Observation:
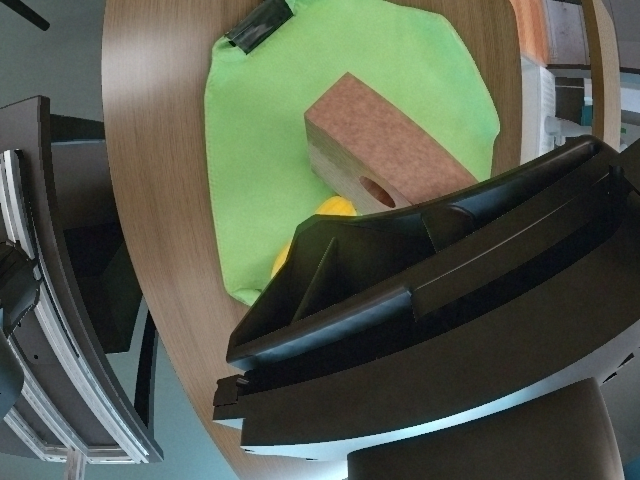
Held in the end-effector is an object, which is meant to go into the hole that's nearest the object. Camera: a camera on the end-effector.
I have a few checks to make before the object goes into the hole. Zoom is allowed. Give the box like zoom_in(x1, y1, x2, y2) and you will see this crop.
zoom_in(330, 140, 440, 250)
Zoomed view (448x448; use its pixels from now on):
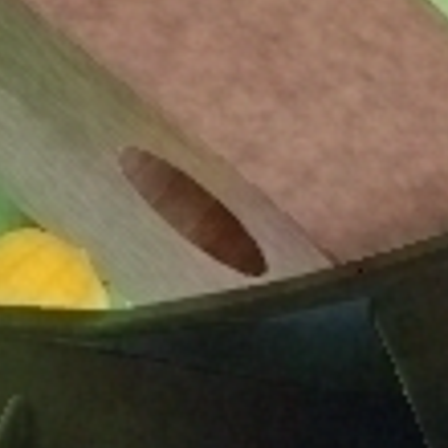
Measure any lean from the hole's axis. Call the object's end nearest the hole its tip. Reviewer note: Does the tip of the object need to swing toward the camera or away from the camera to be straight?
The tip needs to swing 4.0° away from the camera.
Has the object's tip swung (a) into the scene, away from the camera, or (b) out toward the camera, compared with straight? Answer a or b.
b
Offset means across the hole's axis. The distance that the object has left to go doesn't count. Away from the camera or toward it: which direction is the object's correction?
Toward the camera.
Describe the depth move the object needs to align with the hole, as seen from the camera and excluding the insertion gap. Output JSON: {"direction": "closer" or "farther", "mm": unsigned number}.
{"direction": "closer", "mm": 11.6}
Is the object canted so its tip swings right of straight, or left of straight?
Right
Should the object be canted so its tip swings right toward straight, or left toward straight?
Left
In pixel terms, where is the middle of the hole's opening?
(191, 212)
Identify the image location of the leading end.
(83, 249)
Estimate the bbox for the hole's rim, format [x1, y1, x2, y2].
[117, 146, 267, 277]
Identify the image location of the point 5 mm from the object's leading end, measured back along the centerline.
(55, 278)
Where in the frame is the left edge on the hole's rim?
(117, 149)
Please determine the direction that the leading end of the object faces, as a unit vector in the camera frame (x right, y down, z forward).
[0.69, -0.72, -0.06]
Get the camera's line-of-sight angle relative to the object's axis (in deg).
83.5
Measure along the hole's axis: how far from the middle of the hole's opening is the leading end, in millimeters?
9.0 mm
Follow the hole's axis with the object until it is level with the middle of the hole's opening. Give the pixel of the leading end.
(131, 194)
